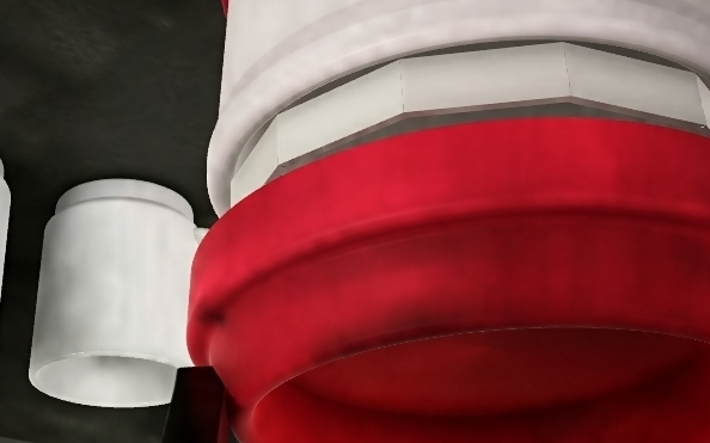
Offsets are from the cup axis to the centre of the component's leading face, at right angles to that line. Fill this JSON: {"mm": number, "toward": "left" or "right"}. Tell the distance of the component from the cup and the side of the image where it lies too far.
{"mm": 0.7, "toward": "left"}
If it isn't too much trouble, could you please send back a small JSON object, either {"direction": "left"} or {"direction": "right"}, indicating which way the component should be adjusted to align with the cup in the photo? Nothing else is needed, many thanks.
{"direction": "right"}
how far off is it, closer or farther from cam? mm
closer, 4.9 mm
